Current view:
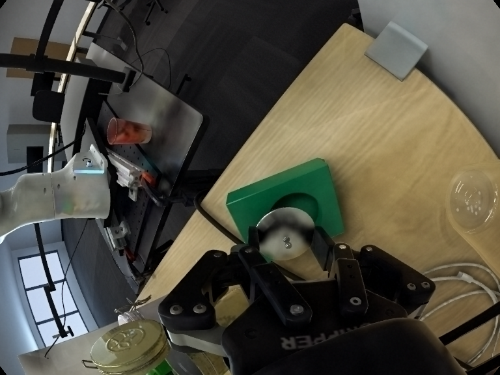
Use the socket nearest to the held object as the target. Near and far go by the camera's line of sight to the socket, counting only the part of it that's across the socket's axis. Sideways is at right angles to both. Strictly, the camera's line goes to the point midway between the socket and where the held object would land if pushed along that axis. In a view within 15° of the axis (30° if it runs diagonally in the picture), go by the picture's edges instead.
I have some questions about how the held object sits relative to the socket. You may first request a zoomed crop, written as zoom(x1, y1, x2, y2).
zoom(200, 110, 360, 270)
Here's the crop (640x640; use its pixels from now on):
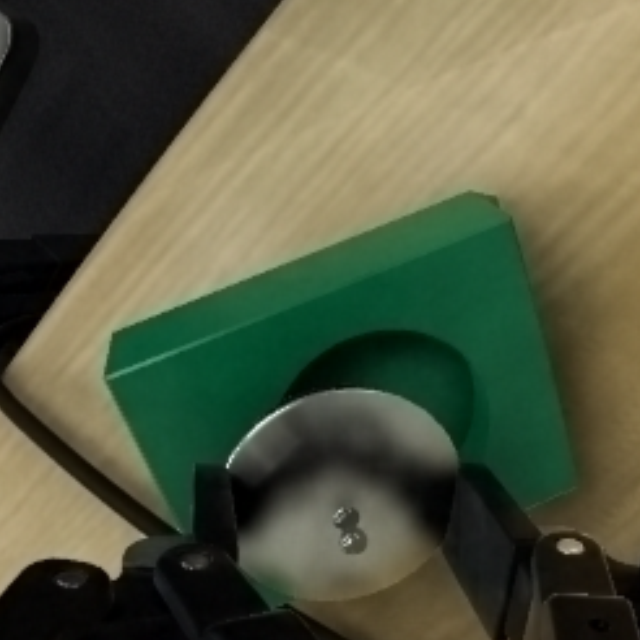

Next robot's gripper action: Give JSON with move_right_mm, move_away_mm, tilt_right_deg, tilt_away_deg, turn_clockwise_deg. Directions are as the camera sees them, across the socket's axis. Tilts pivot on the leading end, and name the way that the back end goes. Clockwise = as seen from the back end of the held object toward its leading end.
{"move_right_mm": 14.0, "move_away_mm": 8.1, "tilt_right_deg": 1, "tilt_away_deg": 0, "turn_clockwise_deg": 0}
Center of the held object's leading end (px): [335, 483]
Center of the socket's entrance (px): [383, 435]
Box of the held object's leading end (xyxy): [226, 383, 440, 571]
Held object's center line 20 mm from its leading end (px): [352, 536]
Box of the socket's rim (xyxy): [271, 330, 489, 529]
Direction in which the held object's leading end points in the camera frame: [-0.02, -0.32, 0.95]
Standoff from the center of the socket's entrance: 24.5 mm
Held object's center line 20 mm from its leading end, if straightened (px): [353, 536]
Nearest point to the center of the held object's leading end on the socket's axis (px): [408, 487]
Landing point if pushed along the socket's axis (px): [318, 431]
